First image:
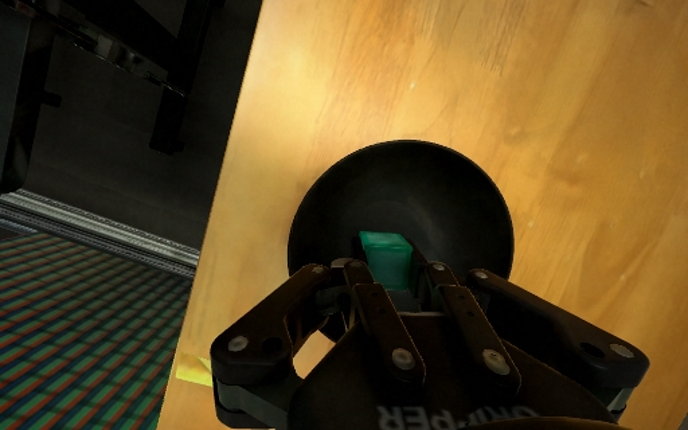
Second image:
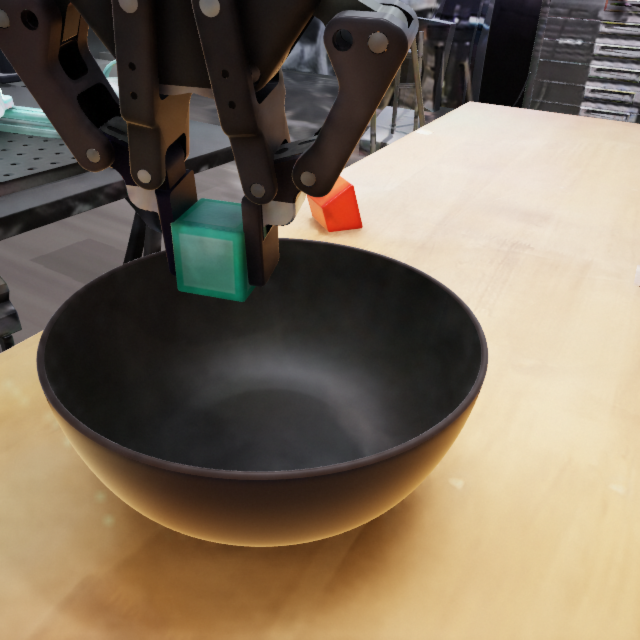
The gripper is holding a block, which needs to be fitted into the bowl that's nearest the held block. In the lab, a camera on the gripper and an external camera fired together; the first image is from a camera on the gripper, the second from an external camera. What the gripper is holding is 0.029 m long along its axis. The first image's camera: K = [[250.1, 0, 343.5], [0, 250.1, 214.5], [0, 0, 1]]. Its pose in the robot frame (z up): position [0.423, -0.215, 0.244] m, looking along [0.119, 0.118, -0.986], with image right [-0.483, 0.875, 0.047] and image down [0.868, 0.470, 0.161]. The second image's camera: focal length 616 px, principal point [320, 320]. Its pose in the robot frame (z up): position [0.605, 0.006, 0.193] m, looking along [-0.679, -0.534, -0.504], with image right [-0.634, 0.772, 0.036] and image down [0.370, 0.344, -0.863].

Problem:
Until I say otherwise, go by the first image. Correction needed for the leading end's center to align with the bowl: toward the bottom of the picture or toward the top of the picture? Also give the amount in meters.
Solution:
0.0092 m down
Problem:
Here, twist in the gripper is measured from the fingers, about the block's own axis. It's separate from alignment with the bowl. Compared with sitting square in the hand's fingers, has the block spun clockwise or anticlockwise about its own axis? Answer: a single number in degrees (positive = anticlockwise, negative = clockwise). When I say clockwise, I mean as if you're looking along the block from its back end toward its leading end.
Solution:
-2
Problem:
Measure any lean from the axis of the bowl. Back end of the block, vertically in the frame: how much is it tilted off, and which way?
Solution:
2°, down
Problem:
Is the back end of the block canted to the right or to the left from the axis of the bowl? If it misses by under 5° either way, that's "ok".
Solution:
ok
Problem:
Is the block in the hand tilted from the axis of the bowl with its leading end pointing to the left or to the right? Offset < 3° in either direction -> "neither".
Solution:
neither
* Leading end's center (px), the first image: [377, 251]
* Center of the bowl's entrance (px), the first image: [403, 258]
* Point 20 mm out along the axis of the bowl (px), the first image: [411, 268]
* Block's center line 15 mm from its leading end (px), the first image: [381, 259]
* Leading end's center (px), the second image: [223, 281]
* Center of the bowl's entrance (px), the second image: [268, 320]
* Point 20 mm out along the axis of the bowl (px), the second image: [268, 275]
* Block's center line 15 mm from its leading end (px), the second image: [221, 248]
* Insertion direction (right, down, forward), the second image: [-0.04, 0.86, 0.50]
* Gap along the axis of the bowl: 0.0103 m
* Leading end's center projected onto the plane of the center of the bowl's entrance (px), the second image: [224, 303]
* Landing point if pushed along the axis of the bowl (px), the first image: [374, 246]
